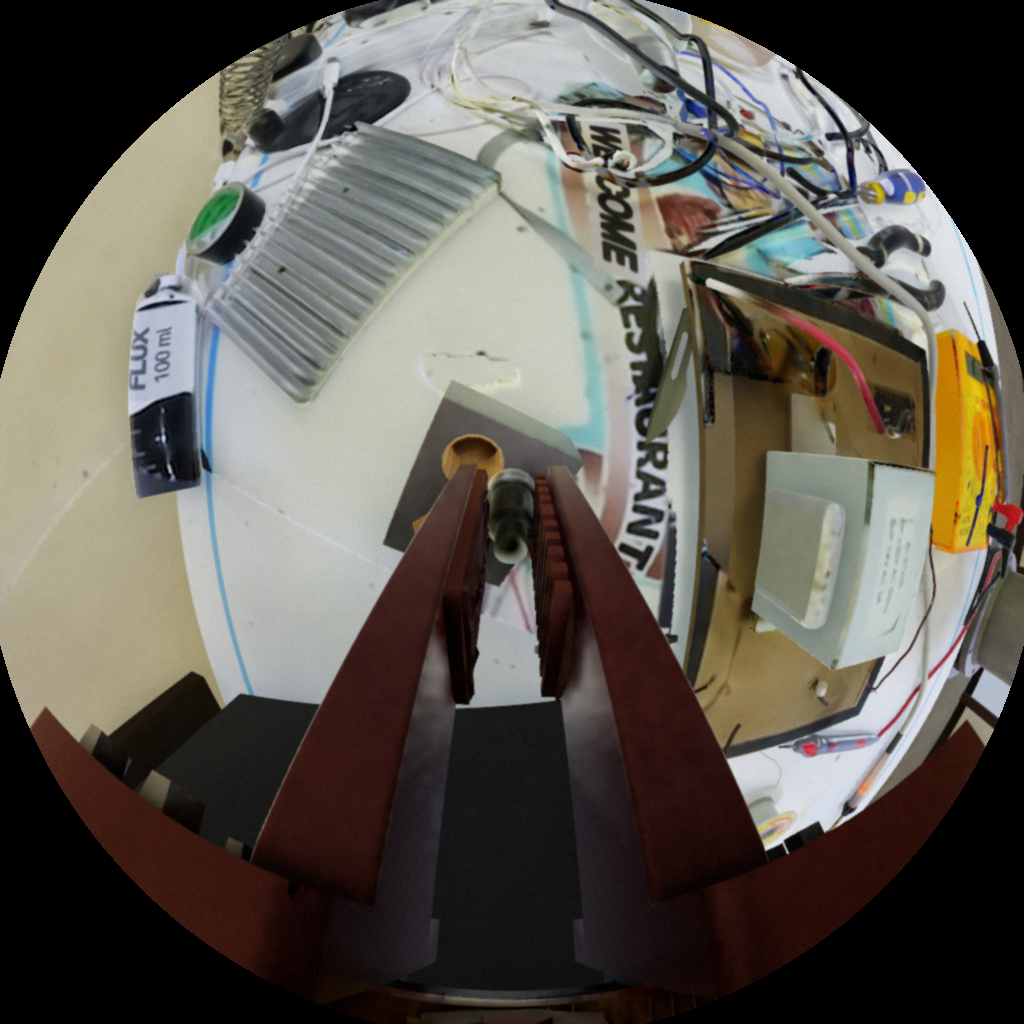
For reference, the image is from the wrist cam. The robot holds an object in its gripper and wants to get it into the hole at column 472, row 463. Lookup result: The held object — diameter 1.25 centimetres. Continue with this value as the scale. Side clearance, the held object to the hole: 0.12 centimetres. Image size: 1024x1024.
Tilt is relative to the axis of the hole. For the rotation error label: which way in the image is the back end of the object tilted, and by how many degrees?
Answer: Left, 4°
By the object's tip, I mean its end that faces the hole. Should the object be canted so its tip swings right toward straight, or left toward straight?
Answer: Left
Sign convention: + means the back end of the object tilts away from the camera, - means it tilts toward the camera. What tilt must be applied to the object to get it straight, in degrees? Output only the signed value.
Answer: +3
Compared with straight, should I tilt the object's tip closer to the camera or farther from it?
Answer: Closer to the camera.
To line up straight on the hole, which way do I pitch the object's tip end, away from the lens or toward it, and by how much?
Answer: Toward the lens, 3°
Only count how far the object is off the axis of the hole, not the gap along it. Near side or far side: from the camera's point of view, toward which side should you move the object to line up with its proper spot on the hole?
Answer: Near side
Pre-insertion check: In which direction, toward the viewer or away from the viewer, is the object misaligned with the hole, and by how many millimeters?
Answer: Away from the viewer, 6 mm
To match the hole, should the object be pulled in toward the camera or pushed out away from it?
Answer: Pulled in
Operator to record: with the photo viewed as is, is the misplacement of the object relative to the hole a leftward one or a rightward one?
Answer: Rightward
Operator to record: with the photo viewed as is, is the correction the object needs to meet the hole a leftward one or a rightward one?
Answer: Leftward
